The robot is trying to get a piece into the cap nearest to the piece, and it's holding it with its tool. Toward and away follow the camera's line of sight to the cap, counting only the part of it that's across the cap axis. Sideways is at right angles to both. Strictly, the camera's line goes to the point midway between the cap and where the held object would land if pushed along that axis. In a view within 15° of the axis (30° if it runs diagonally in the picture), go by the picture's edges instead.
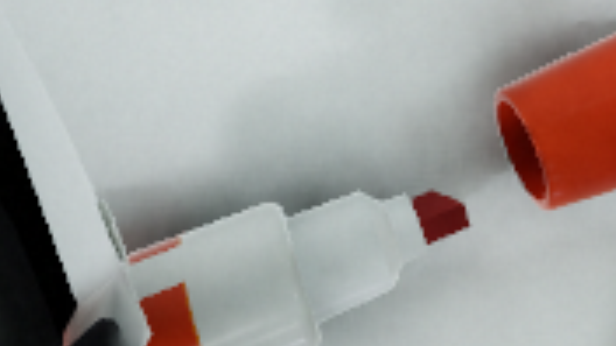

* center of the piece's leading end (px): (462,208)
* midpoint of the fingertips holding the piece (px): (34,342)
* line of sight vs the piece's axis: 80.0°
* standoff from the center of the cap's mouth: 8.6 mm
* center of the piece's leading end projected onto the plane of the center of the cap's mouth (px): (528,180)

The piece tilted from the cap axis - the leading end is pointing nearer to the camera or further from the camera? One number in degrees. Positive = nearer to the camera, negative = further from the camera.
0.6

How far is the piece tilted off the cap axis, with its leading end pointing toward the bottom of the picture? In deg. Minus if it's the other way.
0.0

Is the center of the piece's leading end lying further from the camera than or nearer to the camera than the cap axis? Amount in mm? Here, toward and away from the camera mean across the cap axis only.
further, 2.1 mm

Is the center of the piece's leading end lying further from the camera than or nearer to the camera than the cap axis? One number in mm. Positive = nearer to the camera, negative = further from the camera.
-2.1

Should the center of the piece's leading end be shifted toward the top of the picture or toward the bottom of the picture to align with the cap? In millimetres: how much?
up, 3.5 mm
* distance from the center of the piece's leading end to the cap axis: 4.1 mm
